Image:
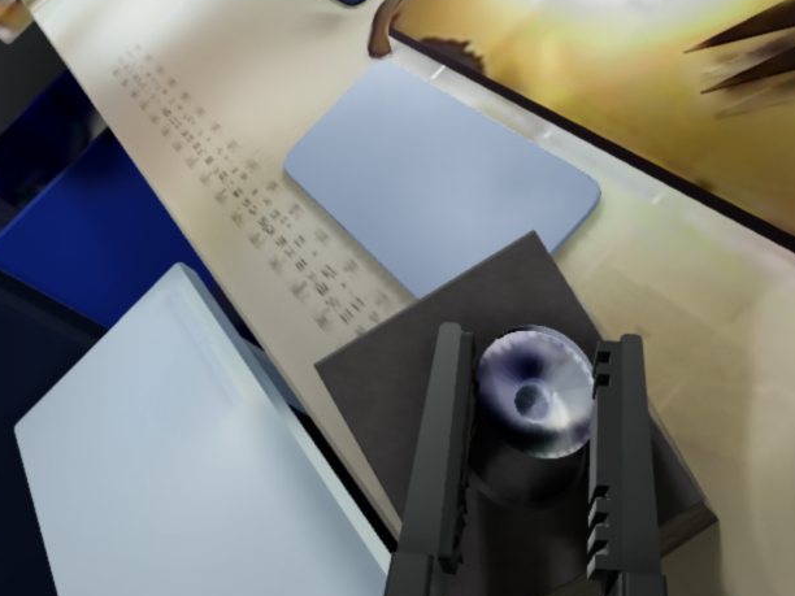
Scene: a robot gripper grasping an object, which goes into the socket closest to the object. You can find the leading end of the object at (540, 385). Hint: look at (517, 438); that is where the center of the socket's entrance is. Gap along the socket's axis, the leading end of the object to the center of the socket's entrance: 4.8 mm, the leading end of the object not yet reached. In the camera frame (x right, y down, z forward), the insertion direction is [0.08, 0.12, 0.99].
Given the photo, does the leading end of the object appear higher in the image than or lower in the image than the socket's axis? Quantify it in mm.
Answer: 10 mm higher
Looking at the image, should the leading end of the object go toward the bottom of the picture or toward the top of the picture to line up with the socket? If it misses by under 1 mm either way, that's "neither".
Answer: down
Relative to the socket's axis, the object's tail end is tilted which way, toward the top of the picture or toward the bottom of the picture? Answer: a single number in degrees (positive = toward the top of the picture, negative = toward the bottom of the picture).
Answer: -14
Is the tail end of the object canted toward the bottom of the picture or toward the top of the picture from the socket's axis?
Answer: down
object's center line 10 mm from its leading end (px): (539, 401)
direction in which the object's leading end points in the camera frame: [0.10, -0.12, 0.99]
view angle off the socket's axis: 6°
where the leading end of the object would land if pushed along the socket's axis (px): (540, 384)
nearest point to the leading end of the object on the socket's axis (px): (517, 440)
